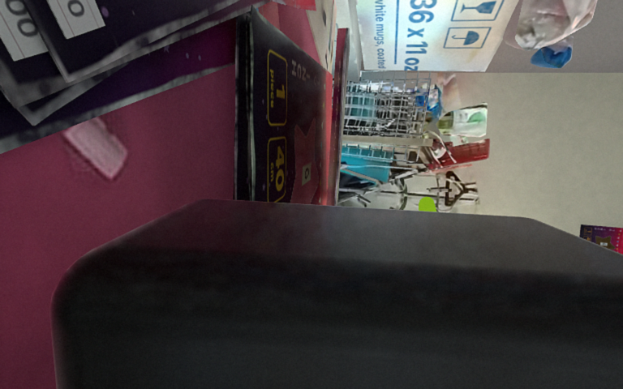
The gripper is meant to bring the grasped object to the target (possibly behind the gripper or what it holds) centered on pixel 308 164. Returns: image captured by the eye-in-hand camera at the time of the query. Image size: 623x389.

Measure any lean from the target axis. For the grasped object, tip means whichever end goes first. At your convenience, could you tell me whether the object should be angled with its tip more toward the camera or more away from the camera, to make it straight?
Away

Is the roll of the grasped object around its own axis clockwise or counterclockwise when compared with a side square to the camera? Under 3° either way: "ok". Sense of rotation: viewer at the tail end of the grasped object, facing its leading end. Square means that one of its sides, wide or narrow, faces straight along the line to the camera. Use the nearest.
counterclockwise

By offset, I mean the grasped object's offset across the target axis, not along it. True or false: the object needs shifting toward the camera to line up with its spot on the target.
False

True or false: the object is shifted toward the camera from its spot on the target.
True

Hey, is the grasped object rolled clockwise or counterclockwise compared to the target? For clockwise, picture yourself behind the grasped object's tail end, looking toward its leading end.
counterclockwise

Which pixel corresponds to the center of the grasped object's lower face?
(330, 160)

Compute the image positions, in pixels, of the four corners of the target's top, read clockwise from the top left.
(258, 7), (333, 75), (327, 223), (260, 337)

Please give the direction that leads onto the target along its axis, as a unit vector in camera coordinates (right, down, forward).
[-0.98, -0.07, 0.20]

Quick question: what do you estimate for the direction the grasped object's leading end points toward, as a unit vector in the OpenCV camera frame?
[-1.00, -0.06, 0.04]

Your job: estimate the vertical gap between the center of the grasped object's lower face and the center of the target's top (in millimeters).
23.6 mm

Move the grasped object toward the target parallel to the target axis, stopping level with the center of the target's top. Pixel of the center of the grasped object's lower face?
(298, 158)
